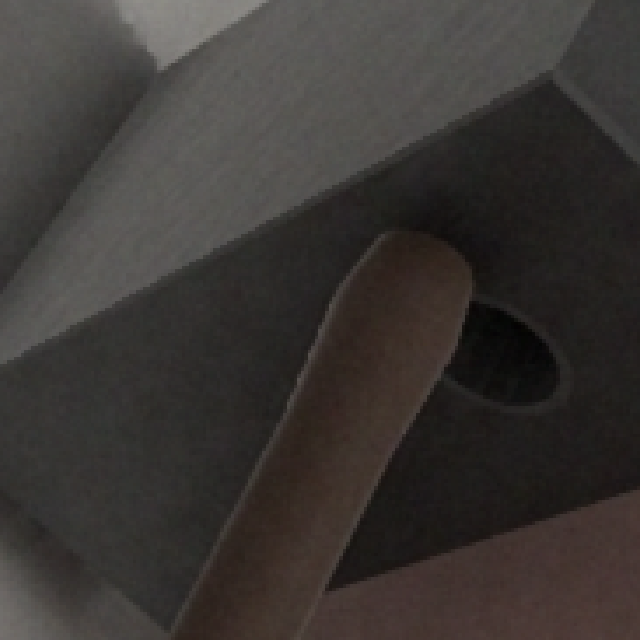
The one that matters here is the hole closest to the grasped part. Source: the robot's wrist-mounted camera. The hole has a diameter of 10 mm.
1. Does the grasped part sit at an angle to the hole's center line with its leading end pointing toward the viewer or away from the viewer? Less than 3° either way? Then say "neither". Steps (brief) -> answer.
Leading end at (424, 264)
20 mm back along its center line: (295, 515)
If it were straight, that would be at (284, 505)
The difference has a component of 3.2 px away from the viewer
At about 8.39 px/mm, that's 3.2 / 8.39 = 0.4 mm
Its tail end leans asin(0.4 / 20) = 1° that way, so its leading end points toward the viewer
Answer: neither
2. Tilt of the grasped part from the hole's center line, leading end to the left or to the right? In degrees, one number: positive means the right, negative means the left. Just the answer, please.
-2
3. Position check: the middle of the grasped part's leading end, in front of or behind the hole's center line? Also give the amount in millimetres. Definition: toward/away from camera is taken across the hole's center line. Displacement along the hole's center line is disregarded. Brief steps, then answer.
Leading end at (424, 264), hole at (489, 353)
Gap along the axis ≈ 1.5 mm
Pushed straight in, it lands at (433, 248)
Its miss has a component of 63.2 px toward the viewer
Scale that way ≈ 8.79 px/mm
Offset = 63.2 / 8.79 = 7.2 mm
Answer: In front, 7.2 mm
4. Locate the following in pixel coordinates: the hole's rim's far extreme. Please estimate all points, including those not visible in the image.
(467, 389)
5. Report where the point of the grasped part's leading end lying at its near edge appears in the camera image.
(439, 236)
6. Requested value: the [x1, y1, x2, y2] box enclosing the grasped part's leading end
[372, 226, 476, 302]
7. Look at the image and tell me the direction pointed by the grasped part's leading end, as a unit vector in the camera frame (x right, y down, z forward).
[0.39, -0.68, 0.63]
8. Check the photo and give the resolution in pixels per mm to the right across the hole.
15.2
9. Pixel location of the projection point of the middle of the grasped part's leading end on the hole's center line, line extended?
(480, 369)
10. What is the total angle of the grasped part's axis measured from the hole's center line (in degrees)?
3°
